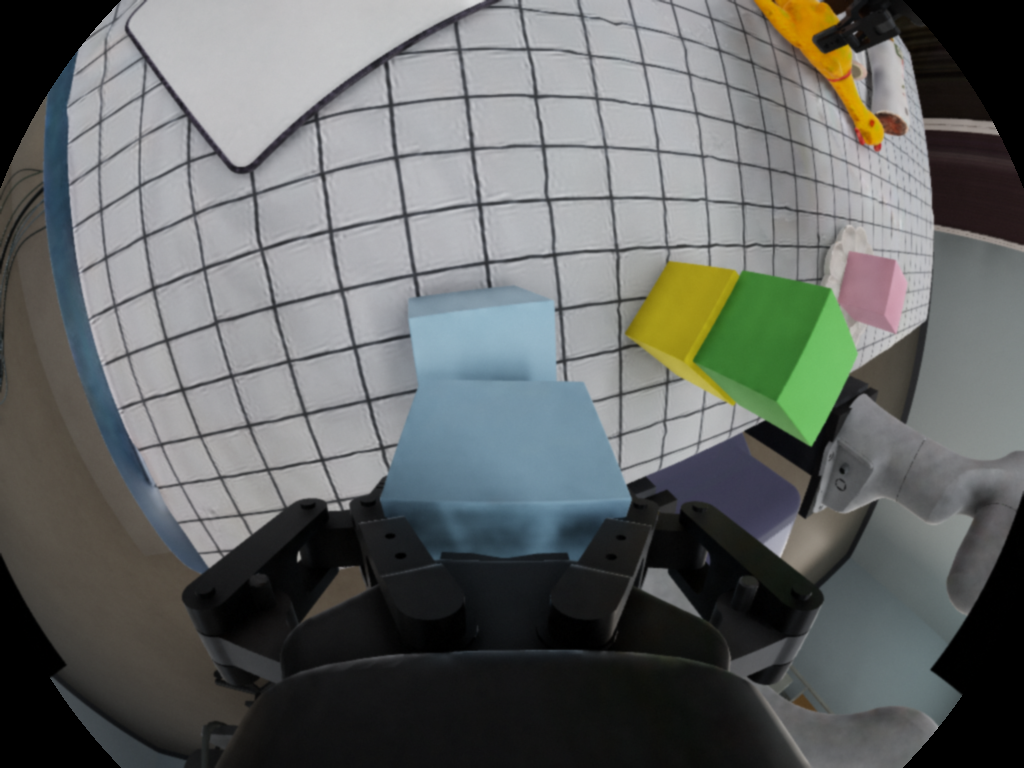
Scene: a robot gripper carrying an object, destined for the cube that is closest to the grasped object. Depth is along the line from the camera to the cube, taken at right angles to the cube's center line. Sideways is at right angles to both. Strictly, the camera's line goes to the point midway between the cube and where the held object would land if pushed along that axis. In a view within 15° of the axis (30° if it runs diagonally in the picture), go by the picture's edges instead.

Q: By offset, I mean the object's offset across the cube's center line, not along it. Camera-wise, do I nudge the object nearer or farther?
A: nearer

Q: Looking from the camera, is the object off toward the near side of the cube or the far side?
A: Far side

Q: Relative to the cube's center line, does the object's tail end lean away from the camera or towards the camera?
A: Away

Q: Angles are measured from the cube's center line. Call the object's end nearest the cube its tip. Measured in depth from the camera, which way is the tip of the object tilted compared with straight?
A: Toward the camera

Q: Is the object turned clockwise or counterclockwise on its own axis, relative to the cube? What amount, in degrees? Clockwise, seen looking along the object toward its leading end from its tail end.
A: 5 degrees clockwise

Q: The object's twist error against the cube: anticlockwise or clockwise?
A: The twist error is clockwise.

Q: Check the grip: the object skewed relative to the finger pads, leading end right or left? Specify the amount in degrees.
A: 1 degree left

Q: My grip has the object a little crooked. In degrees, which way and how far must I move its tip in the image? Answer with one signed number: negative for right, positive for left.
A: 15°

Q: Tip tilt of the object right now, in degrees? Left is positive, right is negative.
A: -15°

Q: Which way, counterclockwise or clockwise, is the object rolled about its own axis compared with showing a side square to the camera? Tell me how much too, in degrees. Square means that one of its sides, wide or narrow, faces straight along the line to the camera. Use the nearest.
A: 2 degrees clockwise
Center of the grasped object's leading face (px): (501, 446)
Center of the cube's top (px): (490, 378)
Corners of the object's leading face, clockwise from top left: (420, 378), (584, 380), (565, 498), (433, 498)
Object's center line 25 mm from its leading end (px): (502, 483)
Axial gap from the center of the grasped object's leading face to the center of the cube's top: 23 mm
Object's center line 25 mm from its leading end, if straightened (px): (515, 476)
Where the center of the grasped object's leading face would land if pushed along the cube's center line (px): (490, 424)
